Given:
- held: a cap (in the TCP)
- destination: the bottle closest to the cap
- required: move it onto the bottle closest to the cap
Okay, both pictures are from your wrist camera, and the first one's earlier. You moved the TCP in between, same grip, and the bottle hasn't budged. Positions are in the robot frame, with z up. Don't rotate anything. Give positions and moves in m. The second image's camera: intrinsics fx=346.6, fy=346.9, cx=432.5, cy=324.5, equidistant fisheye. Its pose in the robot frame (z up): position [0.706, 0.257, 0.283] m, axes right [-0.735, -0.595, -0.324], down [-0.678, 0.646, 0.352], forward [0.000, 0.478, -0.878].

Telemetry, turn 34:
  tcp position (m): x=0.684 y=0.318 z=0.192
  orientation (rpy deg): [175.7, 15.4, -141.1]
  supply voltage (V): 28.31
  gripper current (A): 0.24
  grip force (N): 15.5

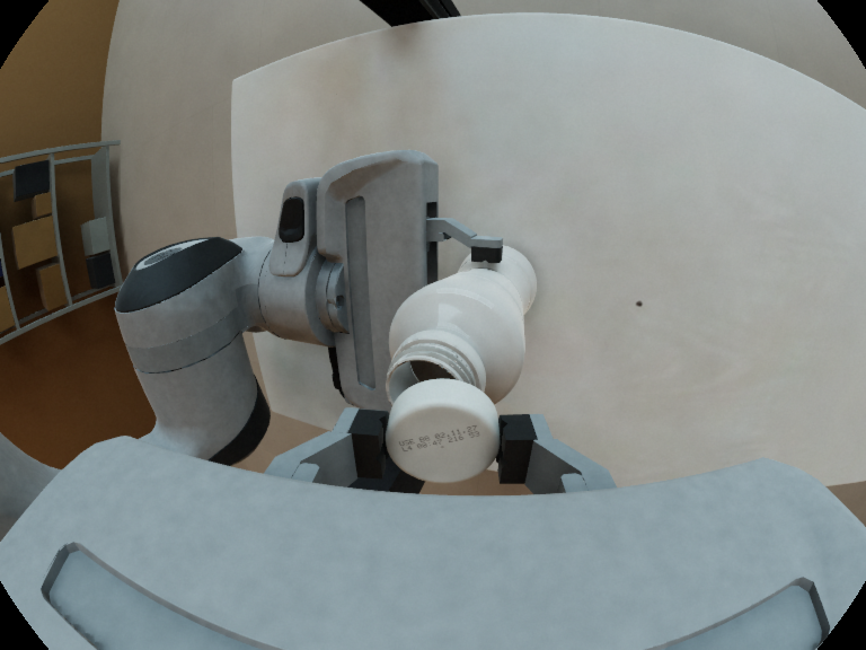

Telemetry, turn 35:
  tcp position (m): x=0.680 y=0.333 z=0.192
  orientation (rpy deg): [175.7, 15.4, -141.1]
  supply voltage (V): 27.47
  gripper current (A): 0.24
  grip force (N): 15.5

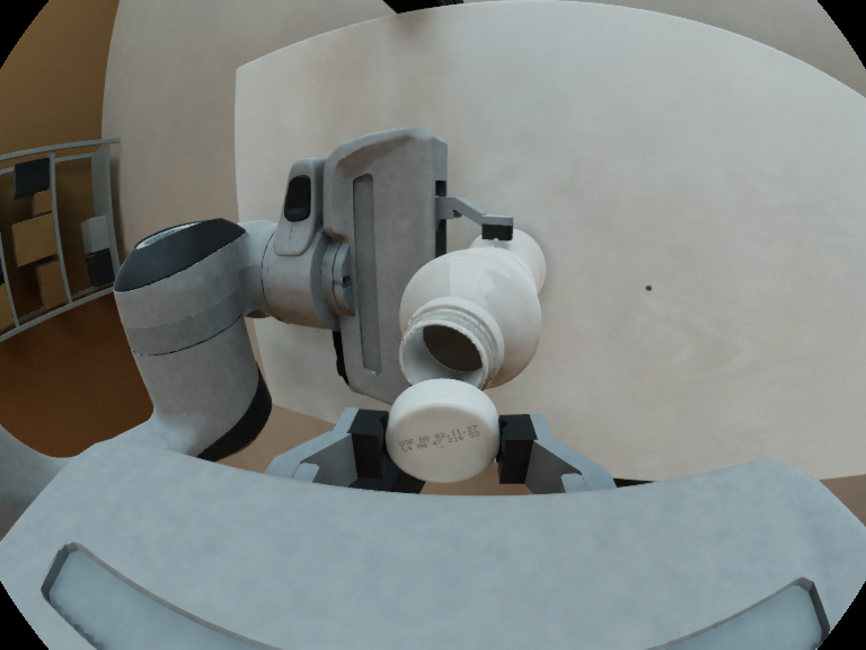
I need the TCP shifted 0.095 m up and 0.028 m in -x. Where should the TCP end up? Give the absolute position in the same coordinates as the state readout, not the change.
x=0.652 y=0.333 z=0.287
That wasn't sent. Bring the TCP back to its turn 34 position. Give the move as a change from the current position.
x=0.004 y=-0.015 z=0.000
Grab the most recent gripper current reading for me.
0.24 A
